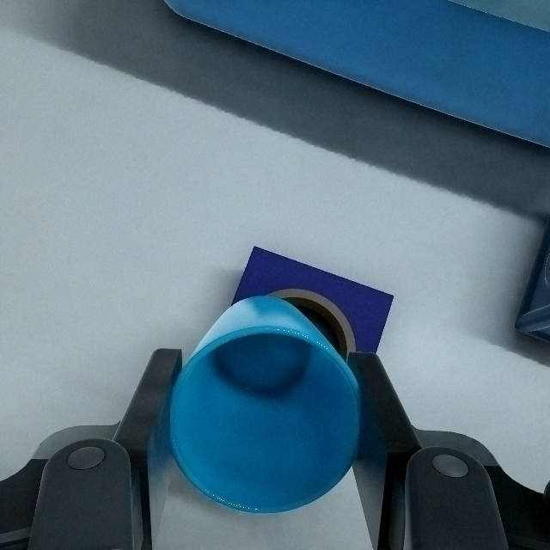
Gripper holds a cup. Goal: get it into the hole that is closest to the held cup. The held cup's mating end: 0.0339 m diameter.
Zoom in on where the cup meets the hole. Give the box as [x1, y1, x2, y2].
[70, 210, 370, 510]
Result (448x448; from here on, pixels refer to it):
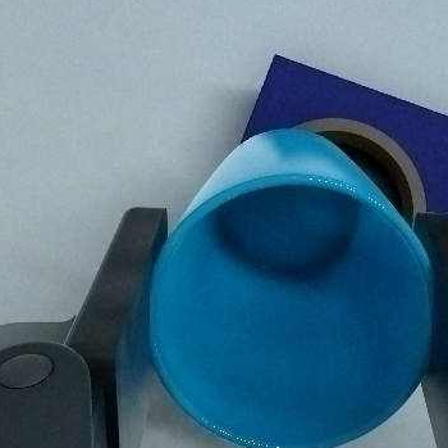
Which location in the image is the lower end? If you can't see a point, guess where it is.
[287, 202]
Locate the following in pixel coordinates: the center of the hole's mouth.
[334, 208]
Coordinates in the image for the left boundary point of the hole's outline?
[255, 208]
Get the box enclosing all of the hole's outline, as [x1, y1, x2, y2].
[255, 130, 413, 290]
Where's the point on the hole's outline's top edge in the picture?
[333, 130]
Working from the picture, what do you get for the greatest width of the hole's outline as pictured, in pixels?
160
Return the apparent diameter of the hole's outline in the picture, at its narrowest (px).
157
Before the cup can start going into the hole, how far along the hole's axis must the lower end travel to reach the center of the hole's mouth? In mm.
Can't tell exactly when looking along the axis: roughly 6 to 25 mm. A look from the side would help.
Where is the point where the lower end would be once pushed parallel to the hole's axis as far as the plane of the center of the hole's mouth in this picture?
[287, 209]
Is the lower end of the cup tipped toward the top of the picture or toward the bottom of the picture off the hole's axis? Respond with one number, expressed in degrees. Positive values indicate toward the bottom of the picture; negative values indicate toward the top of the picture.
-23
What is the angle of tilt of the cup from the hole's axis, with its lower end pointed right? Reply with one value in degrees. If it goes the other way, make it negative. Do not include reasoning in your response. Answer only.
-1
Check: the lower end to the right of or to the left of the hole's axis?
Left
